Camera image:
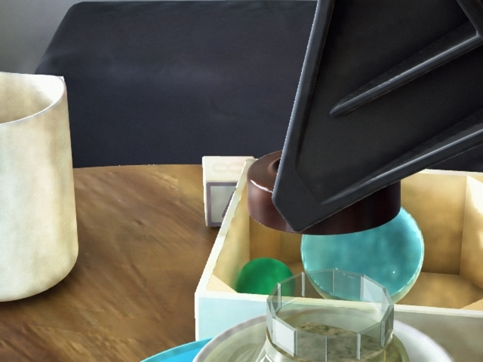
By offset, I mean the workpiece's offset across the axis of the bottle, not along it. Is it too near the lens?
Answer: Yes
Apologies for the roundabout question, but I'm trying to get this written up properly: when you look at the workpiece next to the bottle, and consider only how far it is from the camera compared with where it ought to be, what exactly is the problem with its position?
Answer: It's too close to the camera
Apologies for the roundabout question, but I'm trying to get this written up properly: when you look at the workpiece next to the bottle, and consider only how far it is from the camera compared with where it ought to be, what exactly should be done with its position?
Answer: Move it farther from the camera
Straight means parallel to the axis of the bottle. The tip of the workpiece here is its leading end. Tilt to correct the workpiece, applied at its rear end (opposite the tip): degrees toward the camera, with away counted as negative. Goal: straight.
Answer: 8.1°
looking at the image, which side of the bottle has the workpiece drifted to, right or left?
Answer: left
